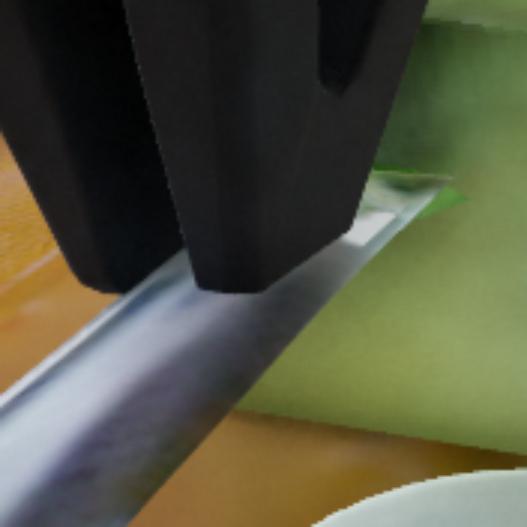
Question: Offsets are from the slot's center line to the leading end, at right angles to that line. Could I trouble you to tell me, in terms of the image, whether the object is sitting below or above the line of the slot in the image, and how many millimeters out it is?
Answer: Above, 2 mm
